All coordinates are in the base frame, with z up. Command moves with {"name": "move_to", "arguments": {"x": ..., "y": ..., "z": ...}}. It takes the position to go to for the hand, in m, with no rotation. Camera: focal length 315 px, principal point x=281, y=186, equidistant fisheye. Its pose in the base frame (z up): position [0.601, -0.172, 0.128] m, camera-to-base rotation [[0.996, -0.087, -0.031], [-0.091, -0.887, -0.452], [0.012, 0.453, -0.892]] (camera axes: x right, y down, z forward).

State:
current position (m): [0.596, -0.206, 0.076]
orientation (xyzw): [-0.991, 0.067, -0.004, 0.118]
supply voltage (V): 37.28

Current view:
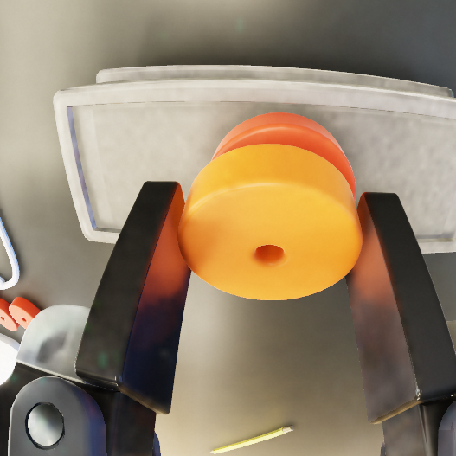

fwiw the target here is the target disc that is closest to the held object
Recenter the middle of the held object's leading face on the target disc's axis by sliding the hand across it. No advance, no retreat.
{"name": "move_to", "arguments": {"x": 0.598, "y": -0.206, "z": 0.076}}
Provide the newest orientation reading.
[-0.991, 0.067, -0.004, 0.118]
